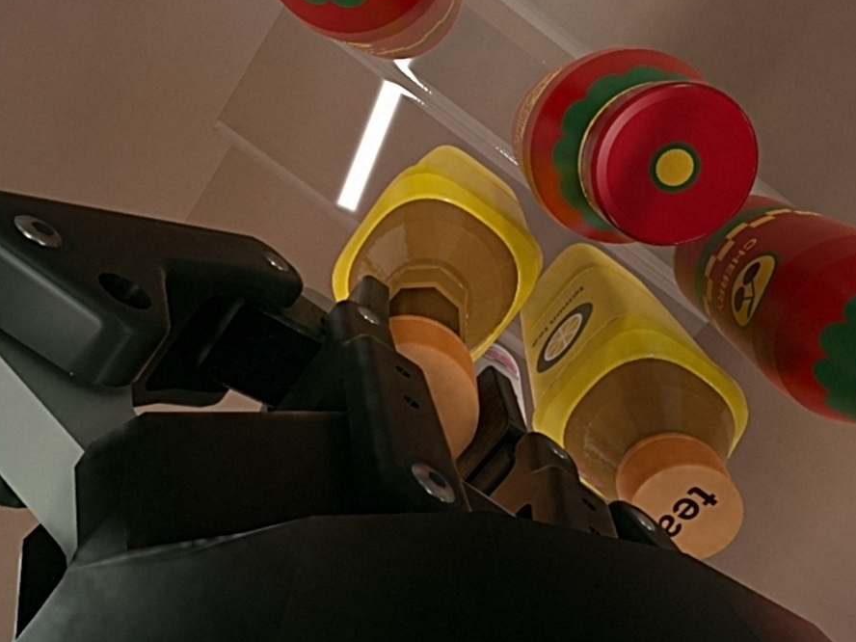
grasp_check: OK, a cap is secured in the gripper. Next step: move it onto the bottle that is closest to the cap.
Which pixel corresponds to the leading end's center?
(407, 378)

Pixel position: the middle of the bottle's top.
(420, 325)

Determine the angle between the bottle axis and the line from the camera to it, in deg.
17

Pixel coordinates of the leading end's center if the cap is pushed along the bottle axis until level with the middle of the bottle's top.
(418, 338)

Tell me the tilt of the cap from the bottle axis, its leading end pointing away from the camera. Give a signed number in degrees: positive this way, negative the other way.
1

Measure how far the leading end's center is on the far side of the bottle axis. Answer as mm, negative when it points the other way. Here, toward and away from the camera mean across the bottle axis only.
3.7

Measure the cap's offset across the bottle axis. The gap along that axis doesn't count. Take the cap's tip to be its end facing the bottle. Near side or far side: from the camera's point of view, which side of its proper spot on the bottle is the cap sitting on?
Far side

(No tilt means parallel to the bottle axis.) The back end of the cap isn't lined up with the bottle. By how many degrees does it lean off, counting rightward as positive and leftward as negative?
+4°

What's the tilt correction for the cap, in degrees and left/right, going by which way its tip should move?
4° right
